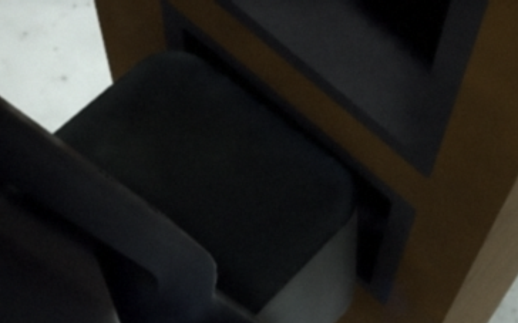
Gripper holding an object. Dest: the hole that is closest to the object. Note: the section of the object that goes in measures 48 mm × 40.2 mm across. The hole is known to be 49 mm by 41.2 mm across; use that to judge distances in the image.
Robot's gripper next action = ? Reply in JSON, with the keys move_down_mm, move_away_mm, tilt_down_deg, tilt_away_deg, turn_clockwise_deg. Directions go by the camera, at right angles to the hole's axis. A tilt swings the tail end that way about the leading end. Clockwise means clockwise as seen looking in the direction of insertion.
{"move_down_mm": 0.2, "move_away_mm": 0.4, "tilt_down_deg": 0, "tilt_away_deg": 0, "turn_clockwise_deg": 5}
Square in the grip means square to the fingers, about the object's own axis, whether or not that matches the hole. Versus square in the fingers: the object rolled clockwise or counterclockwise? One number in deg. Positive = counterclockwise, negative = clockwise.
1
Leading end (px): [280, 167]
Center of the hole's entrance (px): [283, 166]
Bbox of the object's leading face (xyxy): [190, 43, 363, 274]
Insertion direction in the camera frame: [0.62, -0.70, 0.35]
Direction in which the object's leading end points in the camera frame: [0.62, -0.70, 0.36]
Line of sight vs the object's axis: 70°
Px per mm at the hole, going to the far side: 1.8
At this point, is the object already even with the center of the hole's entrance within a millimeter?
Yes
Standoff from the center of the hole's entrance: 0.8 mm
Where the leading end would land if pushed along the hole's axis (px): [283, 165]
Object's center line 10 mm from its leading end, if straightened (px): [244, 202]
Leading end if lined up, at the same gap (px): [281, 169]
